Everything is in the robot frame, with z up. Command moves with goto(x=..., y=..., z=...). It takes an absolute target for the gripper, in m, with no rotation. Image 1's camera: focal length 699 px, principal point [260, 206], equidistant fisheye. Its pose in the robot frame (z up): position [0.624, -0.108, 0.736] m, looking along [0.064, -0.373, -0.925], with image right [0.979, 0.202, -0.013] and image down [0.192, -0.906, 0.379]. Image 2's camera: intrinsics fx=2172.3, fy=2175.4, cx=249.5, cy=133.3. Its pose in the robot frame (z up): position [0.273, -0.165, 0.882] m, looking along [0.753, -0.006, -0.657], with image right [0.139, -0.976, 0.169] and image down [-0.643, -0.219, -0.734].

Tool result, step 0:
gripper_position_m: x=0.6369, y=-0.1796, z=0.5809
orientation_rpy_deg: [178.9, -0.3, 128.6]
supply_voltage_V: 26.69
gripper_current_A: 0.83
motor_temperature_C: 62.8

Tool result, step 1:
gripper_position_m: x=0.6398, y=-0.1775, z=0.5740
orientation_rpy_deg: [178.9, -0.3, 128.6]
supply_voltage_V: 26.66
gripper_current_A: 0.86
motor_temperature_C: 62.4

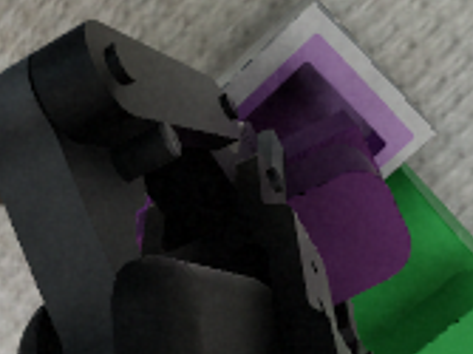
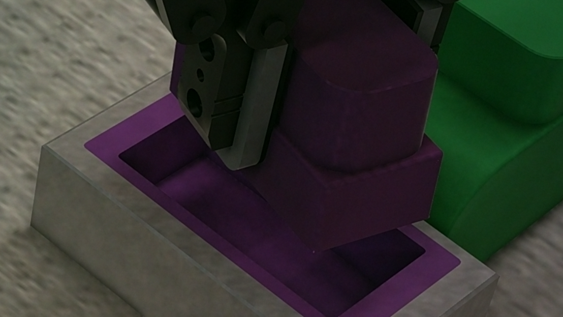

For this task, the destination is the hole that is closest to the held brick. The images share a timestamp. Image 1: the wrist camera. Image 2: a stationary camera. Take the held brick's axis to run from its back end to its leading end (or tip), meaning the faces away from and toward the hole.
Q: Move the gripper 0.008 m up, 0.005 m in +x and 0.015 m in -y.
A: goto(x=0.6448, y=-0.1925, z=0.5820)

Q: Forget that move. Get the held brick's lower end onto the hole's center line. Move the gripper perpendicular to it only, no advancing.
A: goto(x=0.6391, y=-0.1748, z=0.5740)

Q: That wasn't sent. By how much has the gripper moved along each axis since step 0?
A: x=0.0029, y=0.0021, z=-0.0069

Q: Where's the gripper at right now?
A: x=0.6398, y=-0.1775, z=0.5740
